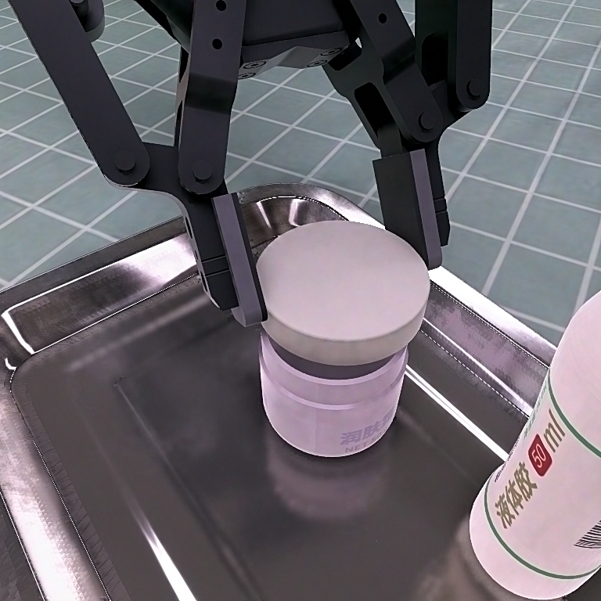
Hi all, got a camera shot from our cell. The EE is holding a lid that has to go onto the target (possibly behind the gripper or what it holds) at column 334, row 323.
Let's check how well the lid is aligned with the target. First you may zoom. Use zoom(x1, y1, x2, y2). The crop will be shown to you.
zoom(180, 160, 460, 440)
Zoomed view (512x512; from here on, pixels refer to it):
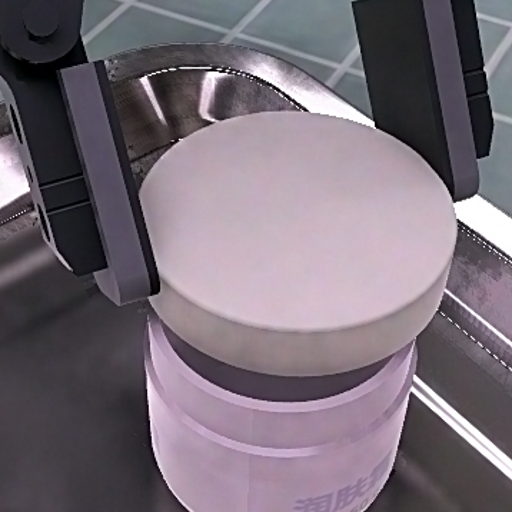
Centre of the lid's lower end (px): (291, 255)
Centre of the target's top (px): (282, 300)
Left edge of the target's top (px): (147, 289)
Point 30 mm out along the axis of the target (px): (292, 163)
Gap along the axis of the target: 0.0012 m
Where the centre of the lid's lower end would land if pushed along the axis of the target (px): (291, 260)
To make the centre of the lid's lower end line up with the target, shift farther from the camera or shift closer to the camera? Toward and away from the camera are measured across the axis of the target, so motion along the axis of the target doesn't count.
Closer
